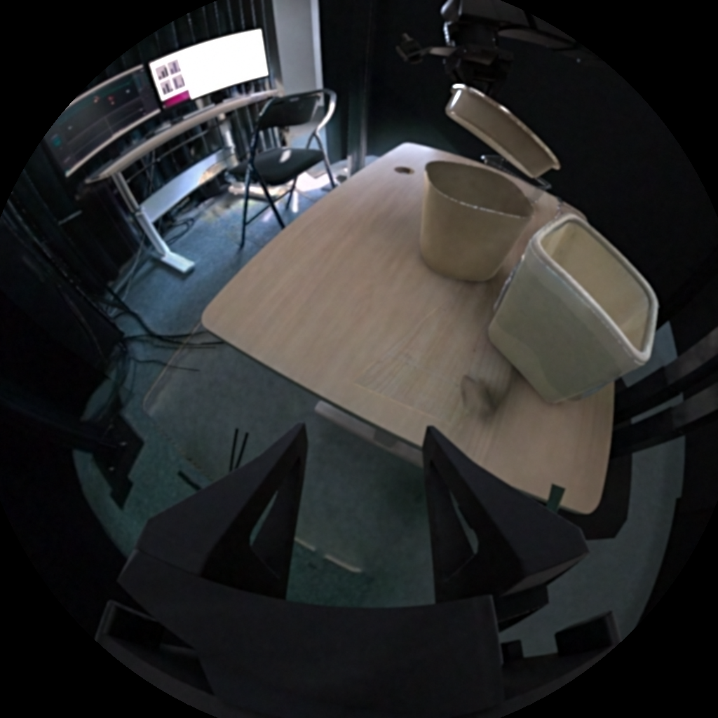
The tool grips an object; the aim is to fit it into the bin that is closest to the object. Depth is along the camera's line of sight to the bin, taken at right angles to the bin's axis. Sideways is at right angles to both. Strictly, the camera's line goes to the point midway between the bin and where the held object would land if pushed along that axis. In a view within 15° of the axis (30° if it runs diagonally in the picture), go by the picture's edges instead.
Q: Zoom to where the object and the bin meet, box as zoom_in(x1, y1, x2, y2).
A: zoom_in(390, 100, 570, 280)
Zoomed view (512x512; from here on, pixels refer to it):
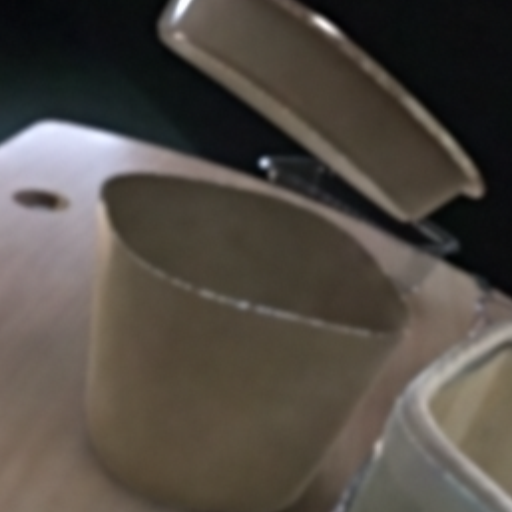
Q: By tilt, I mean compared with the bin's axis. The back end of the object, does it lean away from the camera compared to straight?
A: Yes
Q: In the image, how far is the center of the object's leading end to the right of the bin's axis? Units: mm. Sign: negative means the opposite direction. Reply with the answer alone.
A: -3.6
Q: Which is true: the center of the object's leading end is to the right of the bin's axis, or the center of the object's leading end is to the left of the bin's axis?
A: Left
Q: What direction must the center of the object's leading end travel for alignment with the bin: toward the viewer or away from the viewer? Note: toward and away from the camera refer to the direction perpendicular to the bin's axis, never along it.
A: Toward
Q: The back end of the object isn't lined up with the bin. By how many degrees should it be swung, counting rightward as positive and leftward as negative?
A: -21°
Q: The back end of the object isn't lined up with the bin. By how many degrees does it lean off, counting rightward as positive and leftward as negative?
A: +21°
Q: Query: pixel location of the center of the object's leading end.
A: (283, 120)
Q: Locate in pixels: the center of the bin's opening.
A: (257, 239)
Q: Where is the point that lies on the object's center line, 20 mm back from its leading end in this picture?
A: (309, 89)
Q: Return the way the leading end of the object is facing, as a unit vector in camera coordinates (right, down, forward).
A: [-0.43, 0.47, 0.77]
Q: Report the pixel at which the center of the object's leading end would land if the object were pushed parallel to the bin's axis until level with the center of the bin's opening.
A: (252, 228)
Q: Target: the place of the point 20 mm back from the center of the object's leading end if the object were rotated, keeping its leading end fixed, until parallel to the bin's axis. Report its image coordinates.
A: (293, 81)
